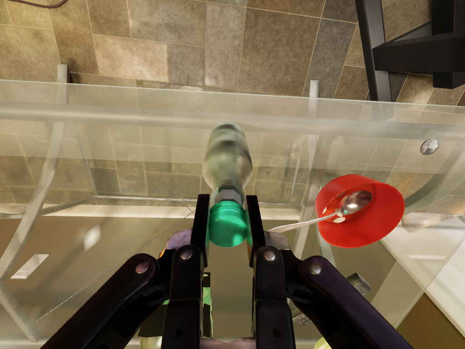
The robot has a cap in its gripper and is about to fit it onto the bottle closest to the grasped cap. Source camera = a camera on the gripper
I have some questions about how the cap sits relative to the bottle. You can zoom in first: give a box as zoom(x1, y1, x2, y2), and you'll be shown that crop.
zoom(170, 150, 270, 250)
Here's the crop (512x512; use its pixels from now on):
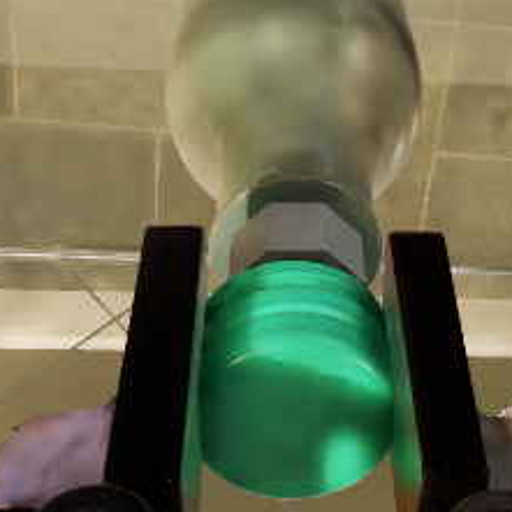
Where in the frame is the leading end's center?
(291, 340)
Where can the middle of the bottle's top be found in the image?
(296, 308)
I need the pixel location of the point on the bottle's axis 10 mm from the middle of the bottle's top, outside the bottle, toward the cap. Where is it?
(296, 356)
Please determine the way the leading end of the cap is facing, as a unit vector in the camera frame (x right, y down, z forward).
[-0.05, -0.47, 0.88]
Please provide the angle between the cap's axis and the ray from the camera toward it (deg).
39
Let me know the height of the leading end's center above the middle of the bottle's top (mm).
8.8
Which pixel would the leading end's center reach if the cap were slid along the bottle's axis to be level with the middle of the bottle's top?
(291, 298)
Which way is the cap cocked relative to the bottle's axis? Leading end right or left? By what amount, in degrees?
1° left
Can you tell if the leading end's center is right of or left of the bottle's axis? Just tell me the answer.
left
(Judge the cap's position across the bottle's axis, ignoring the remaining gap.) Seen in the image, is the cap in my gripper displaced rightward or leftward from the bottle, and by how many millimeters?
Leftward, 0.7 mm
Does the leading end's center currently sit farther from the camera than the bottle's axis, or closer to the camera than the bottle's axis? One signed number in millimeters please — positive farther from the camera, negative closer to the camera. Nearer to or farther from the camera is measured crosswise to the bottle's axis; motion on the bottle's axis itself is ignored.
-1.6
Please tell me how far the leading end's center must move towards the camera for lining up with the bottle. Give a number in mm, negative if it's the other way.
-1.6
